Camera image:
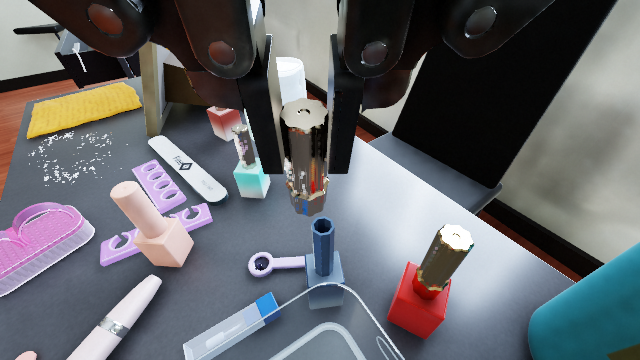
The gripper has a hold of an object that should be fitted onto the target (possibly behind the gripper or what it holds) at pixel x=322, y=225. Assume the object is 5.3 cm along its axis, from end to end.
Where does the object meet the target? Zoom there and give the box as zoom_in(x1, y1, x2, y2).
zoom_in(210, 70, 410, 270)
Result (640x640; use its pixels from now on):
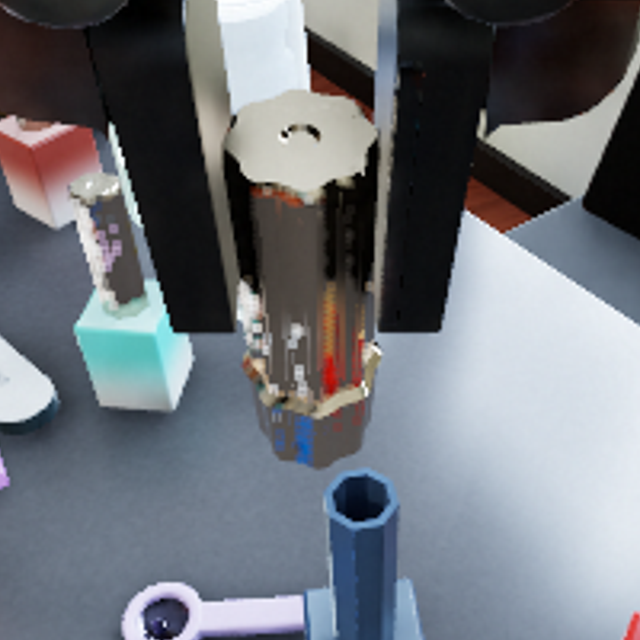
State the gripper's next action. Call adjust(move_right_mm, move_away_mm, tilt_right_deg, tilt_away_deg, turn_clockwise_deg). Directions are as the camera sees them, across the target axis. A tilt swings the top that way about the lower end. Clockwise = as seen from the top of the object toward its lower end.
adjust(6.8, 4.6, -1, 11, 0)
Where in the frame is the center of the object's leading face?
[315, 418]
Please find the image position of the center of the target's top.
[361, 497]
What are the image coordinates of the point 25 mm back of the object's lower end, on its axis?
[310, 316]
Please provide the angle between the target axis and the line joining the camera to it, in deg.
36
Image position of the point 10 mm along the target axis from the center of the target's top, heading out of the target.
[360, 462]
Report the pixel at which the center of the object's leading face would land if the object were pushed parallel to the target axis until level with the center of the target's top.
[323, 521]
